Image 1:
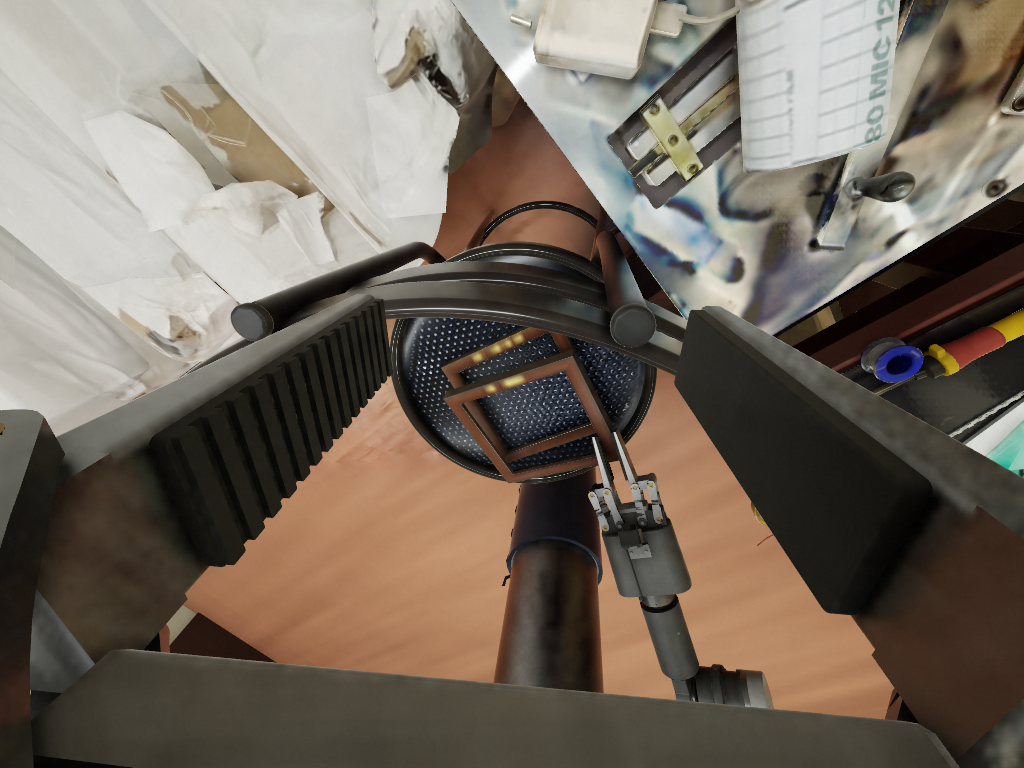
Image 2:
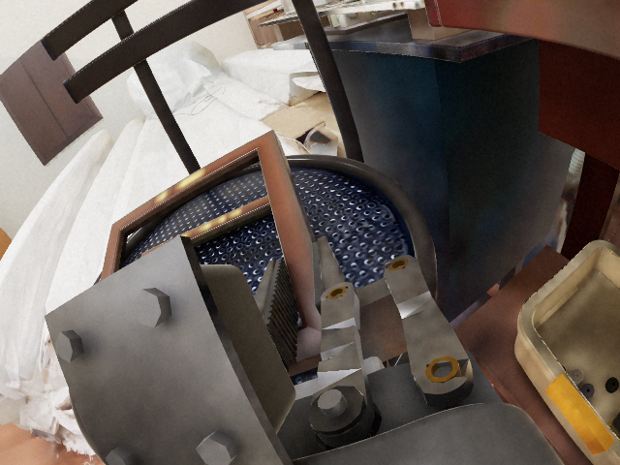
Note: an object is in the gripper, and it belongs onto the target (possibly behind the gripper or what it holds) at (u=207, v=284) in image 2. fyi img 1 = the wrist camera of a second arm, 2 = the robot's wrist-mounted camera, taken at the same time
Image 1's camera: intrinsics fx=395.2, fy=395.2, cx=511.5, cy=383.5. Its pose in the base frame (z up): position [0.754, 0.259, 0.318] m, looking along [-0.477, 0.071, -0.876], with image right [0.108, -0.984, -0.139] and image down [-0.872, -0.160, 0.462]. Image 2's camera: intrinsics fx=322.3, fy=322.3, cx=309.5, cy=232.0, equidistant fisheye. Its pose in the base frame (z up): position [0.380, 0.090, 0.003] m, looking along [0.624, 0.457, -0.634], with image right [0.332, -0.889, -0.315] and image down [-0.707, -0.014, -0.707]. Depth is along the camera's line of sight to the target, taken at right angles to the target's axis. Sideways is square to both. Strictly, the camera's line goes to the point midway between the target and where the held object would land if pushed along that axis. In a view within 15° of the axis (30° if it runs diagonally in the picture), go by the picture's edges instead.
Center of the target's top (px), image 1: x=526, y=397
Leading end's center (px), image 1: x=536, y=422
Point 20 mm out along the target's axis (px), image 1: x=525, y=405
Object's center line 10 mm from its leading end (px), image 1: x=535, y=427
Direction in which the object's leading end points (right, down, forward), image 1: [0.14, -0.62, 0.77]
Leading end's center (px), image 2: x=191, y=272
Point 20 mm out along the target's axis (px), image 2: x=194, y=268
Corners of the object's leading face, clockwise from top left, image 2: x=121, y=232, x=280, y=142, x=356, y=352, x=105, y=424
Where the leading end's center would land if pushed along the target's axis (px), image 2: x=216, y=302
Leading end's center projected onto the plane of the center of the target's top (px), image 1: x=538, y=408
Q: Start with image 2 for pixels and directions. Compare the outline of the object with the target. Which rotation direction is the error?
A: Clockwise
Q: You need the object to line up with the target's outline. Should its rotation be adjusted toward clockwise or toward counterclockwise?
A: It should be adjusted toward counterclockwise.
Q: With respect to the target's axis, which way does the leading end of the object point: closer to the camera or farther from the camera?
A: Farther
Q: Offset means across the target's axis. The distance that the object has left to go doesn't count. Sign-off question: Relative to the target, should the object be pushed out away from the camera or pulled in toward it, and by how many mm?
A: Out away from the camera, 22.9 mm
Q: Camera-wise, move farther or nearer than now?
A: Farther
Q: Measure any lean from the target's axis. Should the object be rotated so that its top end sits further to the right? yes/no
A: yes
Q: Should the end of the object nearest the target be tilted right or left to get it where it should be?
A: left
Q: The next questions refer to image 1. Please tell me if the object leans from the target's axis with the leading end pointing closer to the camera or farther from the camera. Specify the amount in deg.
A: Closer, 11°
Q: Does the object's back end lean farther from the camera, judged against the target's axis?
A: Yes
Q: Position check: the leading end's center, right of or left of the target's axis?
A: Right
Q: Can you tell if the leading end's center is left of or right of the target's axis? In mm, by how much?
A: Right, 18.9 mm
